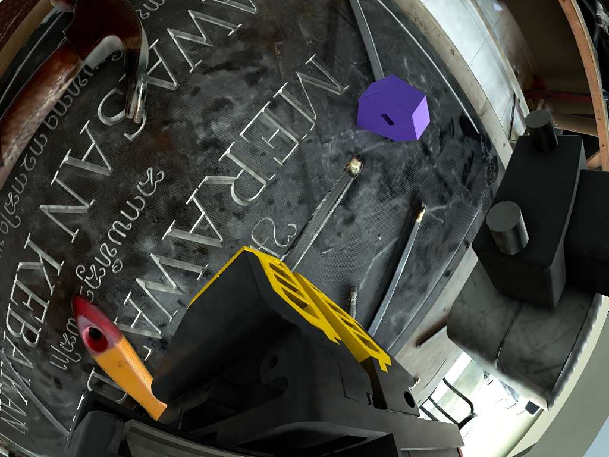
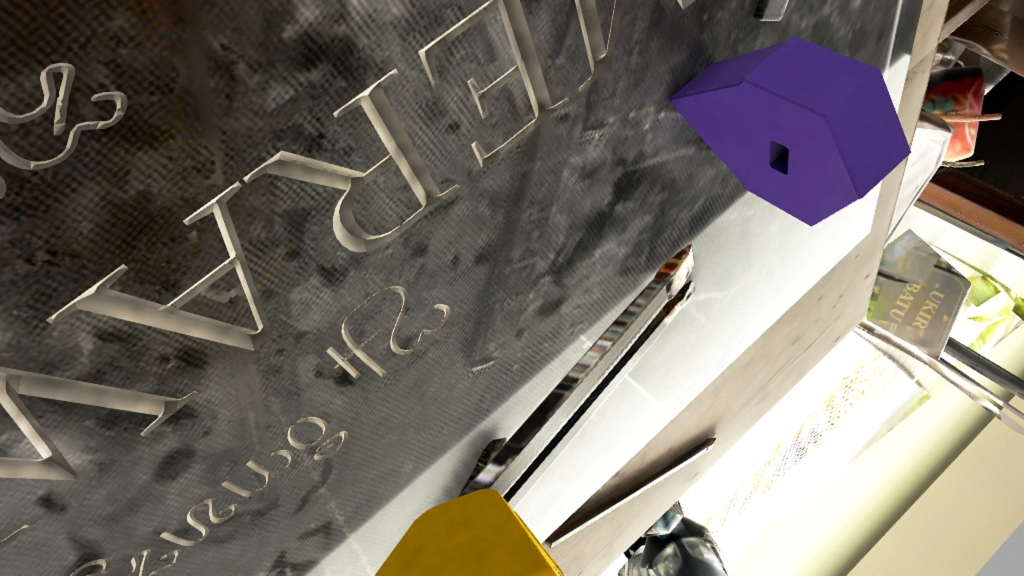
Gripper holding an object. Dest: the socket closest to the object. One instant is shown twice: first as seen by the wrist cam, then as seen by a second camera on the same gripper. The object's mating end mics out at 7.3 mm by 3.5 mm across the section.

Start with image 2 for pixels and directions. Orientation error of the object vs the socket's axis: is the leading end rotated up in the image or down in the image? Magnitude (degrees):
6° up

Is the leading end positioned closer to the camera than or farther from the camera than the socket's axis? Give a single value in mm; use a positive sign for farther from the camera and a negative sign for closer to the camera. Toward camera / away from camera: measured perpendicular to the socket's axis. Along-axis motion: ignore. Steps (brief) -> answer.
Image 2: leading end at [692, 253], socket at [778, 157]
Image 1: leading end at [359, 159], socket at [387, 119]
Let g be the gap along the axis, d the offset away from image 2's camera, and s the offset downward in image 2
s ≈ 3.1 mm
In image 2 it looks 25.4 mm out along the axis: 0.84 g + 0.55 d - 0.01 s = 25.4
In image 1 it looks 0.5 mm across the axis (right is positive): 0.59 d + 0.81 s = 0.5
Solving: g = 32.5 mm, d = -3.4 mm
Answer: -3.4

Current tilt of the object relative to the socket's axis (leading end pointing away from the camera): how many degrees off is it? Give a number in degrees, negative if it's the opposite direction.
6

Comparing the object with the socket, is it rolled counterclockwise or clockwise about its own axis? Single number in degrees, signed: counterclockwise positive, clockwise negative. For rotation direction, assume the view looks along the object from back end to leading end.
3
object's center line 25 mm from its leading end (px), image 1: [333, 197]
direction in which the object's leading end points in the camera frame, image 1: [0.56, -0.81, 0.19]
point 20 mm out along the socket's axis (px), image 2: [717, 211]
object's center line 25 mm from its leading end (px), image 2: [620, 336]
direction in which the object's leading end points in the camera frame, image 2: [0.66, -0.69, 0.29]
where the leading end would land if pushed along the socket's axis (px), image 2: [795, 161]
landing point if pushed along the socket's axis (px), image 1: [390, 116]

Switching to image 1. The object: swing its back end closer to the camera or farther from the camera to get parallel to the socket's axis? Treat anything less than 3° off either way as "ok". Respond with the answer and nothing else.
farther
